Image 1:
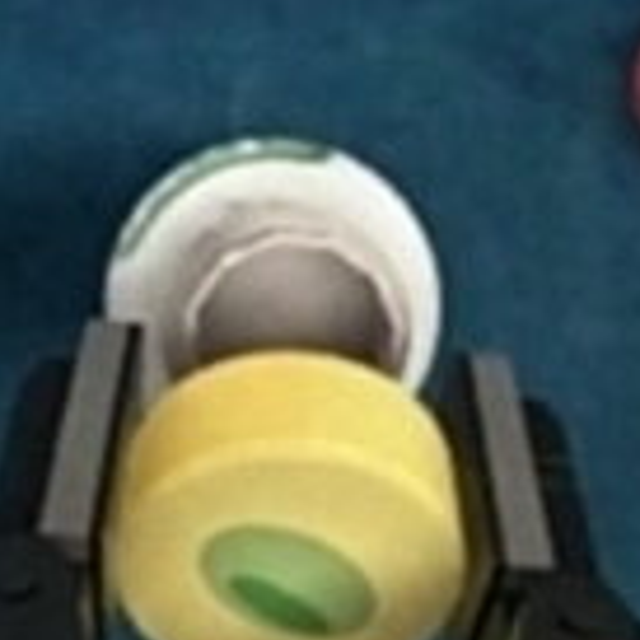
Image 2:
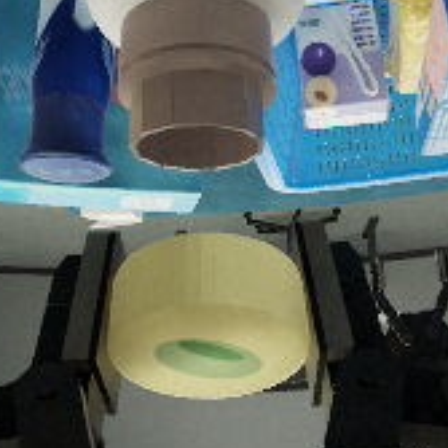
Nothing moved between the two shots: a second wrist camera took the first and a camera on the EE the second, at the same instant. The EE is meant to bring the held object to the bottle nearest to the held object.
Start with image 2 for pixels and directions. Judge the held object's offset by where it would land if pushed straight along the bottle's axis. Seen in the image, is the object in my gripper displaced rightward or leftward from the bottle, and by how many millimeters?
Rightward, 1.8 mm
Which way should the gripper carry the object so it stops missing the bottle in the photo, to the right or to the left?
It should carry it to the left.
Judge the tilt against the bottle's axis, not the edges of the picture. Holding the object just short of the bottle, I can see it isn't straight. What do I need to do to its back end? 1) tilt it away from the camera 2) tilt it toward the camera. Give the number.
1
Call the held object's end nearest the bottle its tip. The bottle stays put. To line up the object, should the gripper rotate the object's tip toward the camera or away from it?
Rotate the tip 27° toward the camera.
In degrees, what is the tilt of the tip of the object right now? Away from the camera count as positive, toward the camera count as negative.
+27°
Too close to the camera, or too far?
Too close.
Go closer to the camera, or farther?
Farther.
